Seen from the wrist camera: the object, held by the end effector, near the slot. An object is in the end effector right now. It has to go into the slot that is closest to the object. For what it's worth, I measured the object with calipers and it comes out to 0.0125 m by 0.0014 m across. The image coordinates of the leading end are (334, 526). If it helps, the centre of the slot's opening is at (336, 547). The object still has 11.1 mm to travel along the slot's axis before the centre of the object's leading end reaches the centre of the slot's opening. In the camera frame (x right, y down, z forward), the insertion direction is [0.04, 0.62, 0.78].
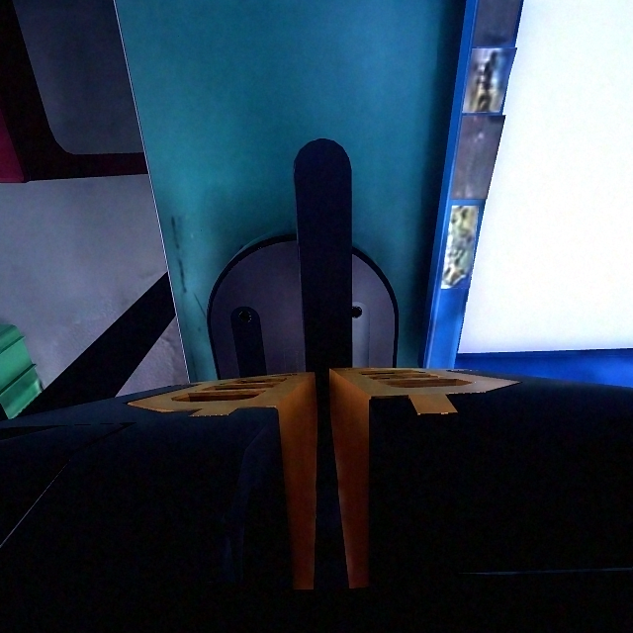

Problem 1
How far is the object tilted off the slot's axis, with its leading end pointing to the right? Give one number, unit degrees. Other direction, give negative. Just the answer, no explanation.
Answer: 1

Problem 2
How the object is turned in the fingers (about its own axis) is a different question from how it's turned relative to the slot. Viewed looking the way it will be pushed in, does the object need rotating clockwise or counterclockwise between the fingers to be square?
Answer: clockwise

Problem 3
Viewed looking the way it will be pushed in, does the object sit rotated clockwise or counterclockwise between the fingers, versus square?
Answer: counterclockwise

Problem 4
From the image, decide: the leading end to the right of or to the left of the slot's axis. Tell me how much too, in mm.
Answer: 0 mm

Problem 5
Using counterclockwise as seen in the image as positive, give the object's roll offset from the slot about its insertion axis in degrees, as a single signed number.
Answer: 14

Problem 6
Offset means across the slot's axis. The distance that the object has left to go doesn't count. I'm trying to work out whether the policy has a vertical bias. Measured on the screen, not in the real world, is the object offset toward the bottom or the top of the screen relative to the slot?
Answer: Top

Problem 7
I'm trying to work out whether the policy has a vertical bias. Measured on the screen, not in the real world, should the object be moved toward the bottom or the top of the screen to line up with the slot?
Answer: Bottom

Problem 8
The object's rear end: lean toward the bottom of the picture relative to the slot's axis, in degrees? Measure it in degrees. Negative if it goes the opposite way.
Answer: -27

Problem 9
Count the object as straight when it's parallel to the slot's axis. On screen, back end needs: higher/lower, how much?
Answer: Lower, 27°
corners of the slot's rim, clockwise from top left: (311, 538), (360, 536), (362, 558), (311, 559)
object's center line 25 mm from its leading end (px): (333, 470)
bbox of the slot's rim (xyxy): [311, 536, 362, 559]
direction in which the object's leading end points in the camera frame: [0.04, 0.91, 0.41]
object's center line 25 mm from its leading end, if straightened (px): (335, 510)
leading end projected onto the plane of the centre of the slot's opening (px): (334, 531)
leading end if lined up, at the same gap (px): (336, 543)
